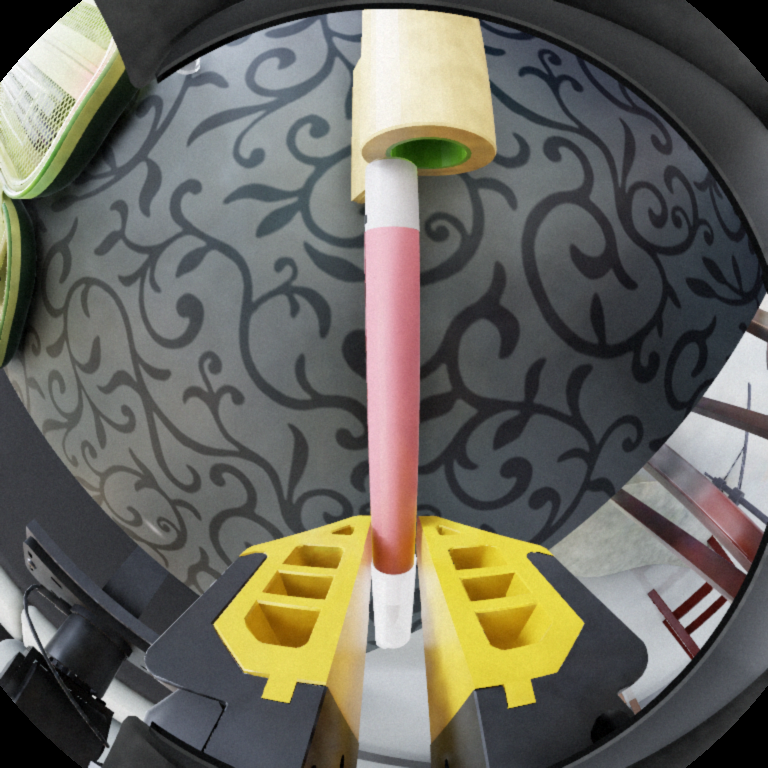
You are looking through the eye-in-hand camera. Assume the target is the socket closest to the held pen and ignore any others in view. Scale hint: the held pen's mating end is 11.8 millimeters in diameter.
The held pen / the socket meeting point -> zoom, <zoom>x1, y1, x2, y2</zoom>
<zoom>250, 80, 520, 350</zoom>
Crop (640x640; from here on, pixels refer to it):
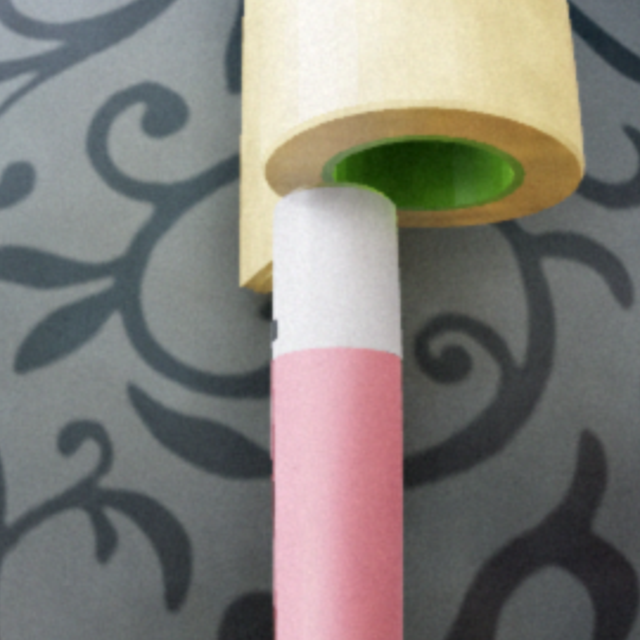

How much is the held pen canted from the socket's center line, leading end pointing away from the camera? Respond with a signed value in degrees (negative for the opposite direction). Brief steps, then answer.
If it were straight, the held pen would be seen about 68° from end-on
It's seen about 67° from end-on
Its back end leans 68 - 67 = 1° toward the camera, so its leading end points away from the camera
Final answer: 1

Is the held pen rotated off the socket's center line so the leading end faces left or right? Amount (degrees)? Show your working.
Leading end at (334, 201)
30 mm back along its center line: (339, 513)
If it were straight, that would be at (337, 513)
The difference has a component of 2.1 px right
At about 11.1 px/mm, that's 2.1 / 11.1 = 0.2 mm
Its back end leans asin(0.2 / 30) = 0° that way
Final answer: 0 degrees

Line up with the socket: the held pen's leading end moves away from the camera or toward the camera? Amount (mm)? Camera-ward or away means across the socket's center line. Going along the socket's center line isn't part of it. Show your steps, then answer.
Leading end at (334, 201), socket at (423, 177)
Gap along the axis ≈ 0.3 mm
Pushed straight in, it lands at (334, 198)
Its miss has a component of 21.1 px away from the camera
Scale that way ≈ 4.06 px/mm
Offset = 21.1 / 4.06 = 5.2 mm
Final answer: toward, 5.2 mm

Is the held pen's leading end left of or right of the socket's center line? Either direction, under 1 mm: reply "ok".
left

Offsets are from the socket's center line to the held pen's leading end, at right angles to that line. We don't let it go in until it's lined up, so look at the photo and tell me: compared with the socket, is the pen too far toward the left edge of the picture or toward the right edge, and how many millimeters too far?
Toward the left edge, 7.9 mm

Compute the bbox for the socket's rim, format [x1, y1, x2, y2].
[332, 140, 513, 207]

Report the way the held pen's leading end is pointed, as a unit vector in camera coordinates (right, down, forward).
[-0.01, -0.97, -0.24]

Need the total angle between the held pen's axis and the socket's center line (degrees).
2 degrees
